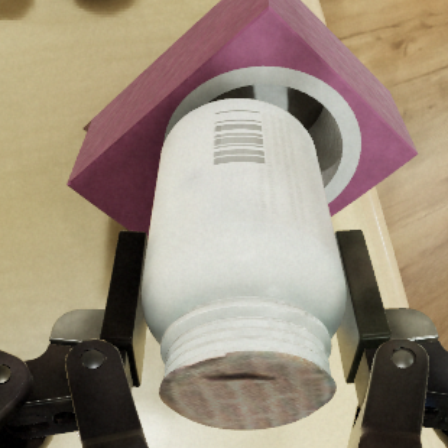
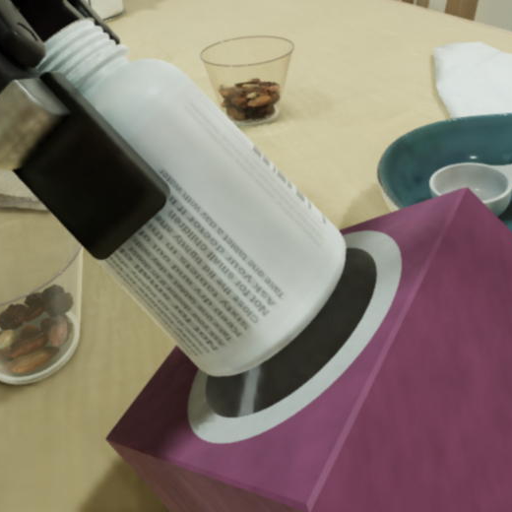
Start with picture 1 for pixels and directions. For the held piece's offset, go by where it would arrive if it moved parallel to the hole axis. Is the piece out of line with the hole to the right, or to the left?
left
